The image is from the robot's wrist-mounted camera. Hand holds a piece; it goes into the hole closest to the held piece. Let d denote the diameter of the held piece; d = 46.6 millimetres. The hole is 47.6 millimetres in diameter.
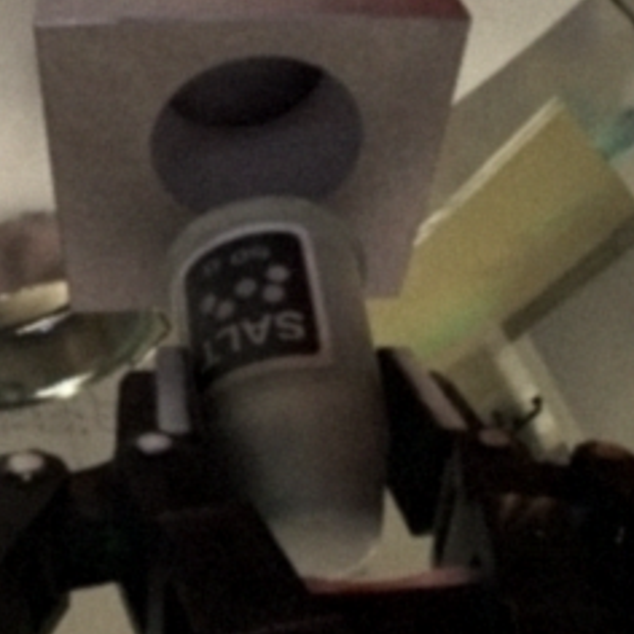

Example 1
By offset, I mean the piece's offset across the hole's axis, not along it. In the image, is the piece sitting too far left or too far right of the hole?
Left

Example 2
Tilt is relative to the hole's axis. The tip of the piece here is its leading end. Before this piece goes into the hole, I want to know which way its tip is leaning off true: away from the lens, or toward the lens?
Away from the lens

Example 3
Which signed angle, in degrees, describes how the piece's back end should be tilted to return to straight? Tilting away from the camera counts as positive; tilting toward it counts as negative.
+5°

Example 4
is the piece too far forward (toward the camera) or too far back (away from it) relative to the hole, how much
too far back, 23 mm

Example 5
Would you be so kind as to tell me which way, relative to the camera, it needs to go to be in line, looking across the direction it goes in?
Toward the camera

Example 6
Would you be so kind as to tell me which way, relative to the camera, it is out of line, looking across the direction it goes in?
Away from the camera
